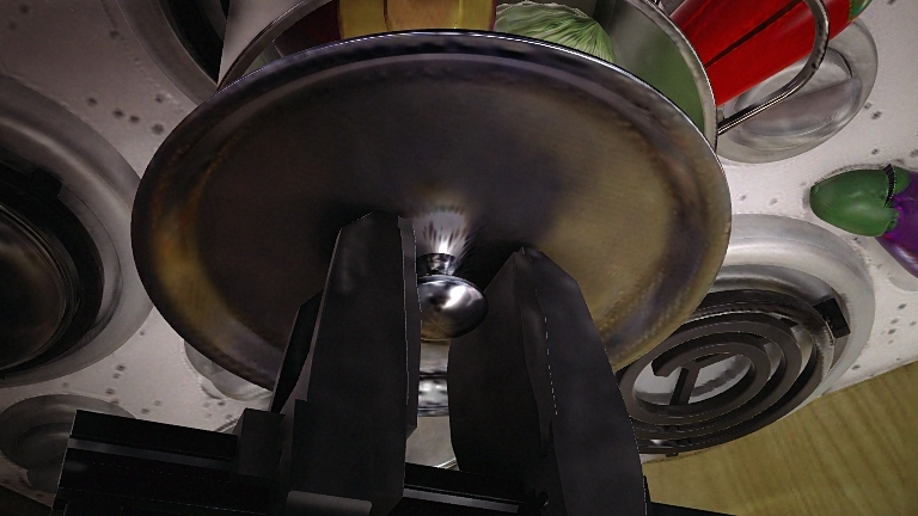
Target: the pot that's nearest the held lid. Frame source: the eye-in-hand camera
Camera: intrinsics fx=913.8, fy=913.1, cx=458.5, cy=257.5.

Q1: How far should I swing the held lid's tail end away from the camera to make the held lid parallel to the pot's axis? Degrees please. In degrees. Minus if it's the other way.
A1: -3
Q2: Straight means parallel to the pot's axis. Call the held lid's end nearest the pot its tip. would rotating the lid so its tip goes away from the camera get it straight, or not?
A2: yes
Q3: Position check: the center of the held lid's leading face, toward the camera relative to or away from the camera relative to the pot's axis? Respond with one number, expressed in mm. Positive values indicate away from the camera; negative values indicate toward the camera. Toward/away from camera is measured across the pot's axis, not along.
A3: -1
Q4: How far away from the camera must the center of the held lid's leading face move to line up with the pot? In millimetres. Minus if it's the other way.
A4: 1
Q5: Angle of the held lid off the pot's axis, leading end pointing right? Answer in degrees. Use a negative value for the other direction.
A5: 3
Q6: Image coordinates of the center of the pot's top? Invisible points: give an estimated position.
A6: [463, 188]
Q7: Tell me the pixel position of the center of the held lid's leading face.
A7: [434, 246]
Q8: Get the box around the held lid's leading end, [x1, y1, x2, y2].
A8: [179, 44, 685, 378]
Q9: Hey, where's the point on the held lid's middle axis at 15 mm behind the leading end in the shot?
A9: [438, 317]
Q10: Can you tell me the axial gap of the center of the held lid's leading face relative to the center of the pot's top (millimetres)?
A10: 14 mm
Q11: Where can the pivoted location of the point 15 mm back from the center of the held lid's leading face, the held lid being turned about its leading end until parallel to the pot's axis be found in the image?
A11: [443, 314]
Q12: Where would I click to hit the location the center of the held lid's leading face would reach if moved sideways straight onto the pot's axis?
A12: [471, 244]
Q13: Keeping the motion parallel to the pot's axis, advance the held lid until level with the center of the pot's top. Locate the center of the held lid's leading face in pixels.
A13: [428, 190]
